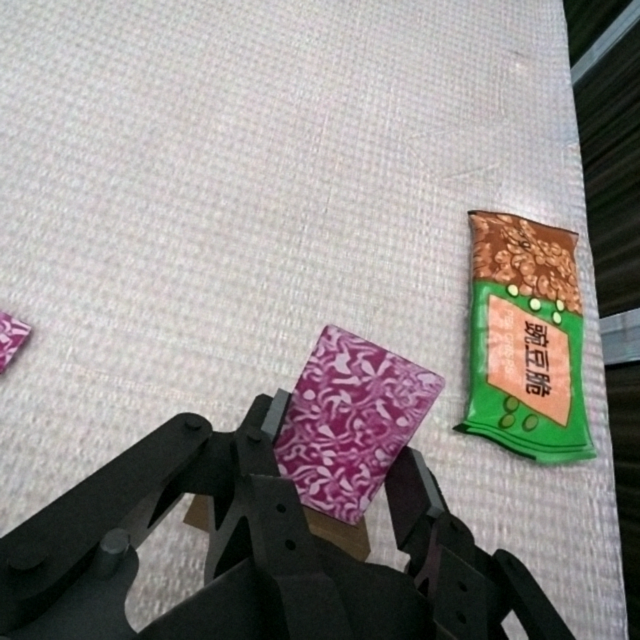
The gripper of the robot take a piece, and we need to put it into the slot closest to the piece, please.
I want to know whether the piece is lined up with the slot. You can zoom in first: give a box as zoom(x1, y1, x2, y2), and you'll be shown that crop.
zoom(160, 310, 460, 610)
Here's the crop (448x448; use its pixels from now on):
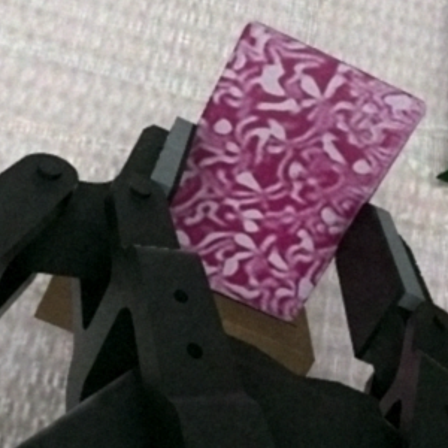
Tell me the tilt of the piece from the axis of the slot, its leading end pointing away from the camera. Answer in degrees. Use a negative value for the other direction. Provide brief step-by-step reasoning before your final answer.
Leading end at (212, 290)
50 mm back along its center line: (281, 165)
If it were straight, that would be at (282, 159)
The difference has a component of 5.3 px towards the camera
At about 1.2 px/mm, that's 5.3 / 1.2 = 4.4 mm
Its tail end leans asin(4.4 / 50) = 5° that way, so its leading end points away from the camera
=> +5
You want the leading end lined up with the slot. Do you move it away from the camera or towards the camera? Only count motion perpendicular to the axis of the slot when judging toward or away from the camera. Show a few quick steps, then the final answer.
Leading end at (212, 290), slot at (200, 284)
Gap along the axis ≈ 2.5 mm
Pushed straight in, it lands at (209, 296)
Its miss has a component of 5.3 px towards the camera
Scale that way ≈ 1.97 px/mm
Offset = 5.3 / 1.97 = 2.7 mm
=> Away
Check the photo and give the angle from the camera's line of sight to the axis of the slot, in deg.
55
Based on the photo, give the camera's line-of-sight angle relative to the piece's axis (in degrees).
50
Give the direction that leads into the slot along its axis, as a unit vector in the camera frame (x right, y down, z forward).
[-0.44, 0.89, 0.15]
